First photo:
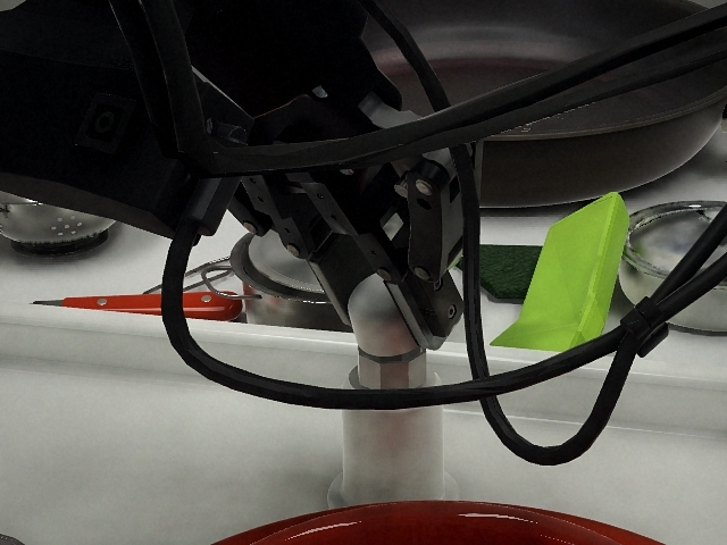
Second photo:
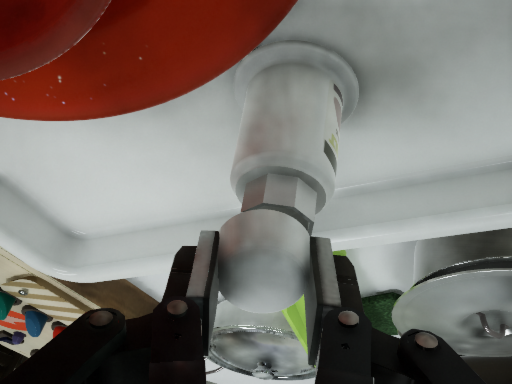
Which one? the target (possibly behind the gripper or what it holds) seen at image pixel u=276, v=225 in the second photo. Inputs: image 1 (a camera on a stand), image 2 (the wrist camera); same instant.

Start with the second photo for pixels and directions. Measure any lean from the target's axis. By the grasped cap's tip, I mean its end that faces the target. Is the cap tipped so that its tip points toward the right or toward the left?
Its tip points toward the left.
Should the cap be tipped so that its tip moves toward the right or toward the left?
Its tip should move toward the right.
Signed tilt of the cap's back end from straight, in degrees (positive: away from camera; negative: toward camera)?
-19.4°
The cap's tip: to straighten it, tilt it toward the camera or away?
Toward, by 19.4°.
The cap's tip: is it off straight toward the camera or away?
Away, by 19.4°.
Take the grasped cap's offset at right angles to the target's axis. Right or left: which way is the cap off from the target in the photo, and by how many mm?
Left, 3.2 mm
